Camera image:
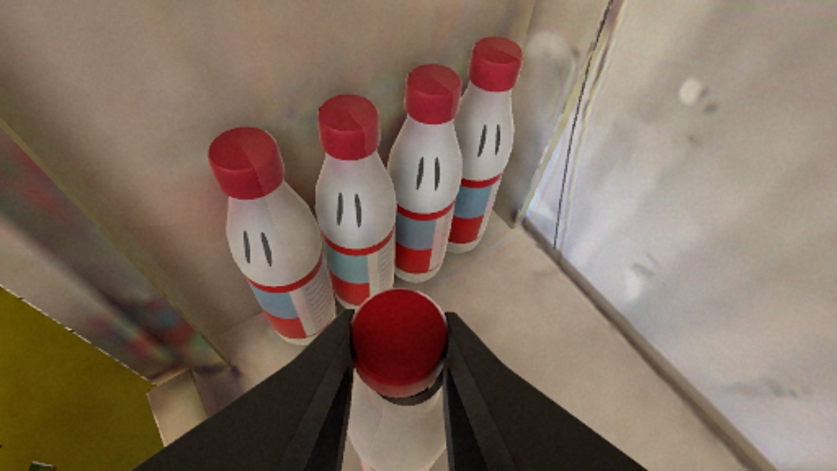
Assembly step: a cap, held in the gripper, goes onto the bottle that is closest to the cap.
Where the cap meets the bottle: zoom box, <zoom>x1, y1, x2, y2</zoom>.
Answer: <zoom>290, 280, 480, 470</zoom>
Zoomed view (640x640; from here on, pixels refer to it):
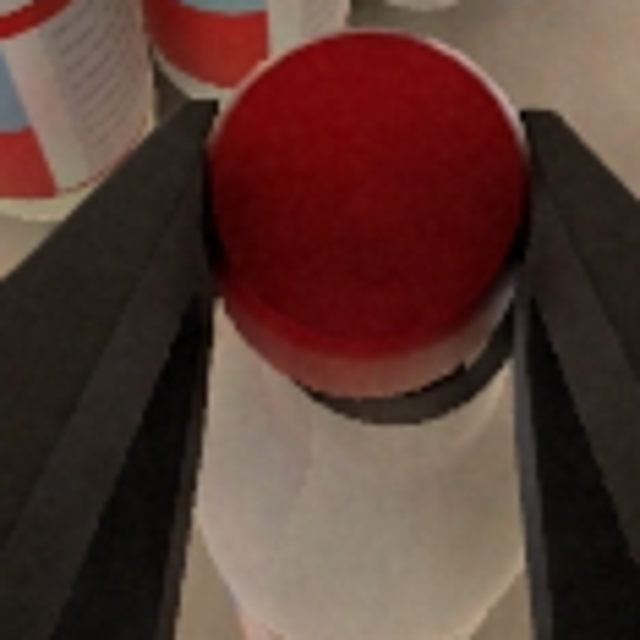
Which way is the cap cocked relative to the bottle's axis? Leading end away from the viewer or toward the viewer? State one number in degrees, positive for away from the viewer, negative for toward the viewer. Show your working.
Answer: If it were straight, the cap would be seen about 20° from end-on
It's seen about 15° from end-on
Its top leans 20 - 15 = 5° toward the viewer, so its leading end points away from the viewer
Final answer: 5
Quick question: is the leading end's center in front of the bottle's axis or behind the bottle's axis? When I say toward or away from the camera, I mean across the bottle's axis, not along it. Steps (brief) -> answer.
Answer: Leading end at (366, 231), bottle at (393, 285)
Gap along the axis ≈ 1.6 mm
Pushed straight on, it lands at (365, 238)
Its miss has a component of 44.0 px away from the viewer
Scale that way ≈ 12.36 px/mm
Offset = 44.0 / 12.36 = 3.6 mm
Final answer: Behind
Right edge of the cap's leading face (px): (522, 247)
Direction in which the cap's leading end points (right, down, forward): [-0.05, 0.49, 0.87]
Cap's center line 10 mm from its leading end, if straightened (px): (369, 184)
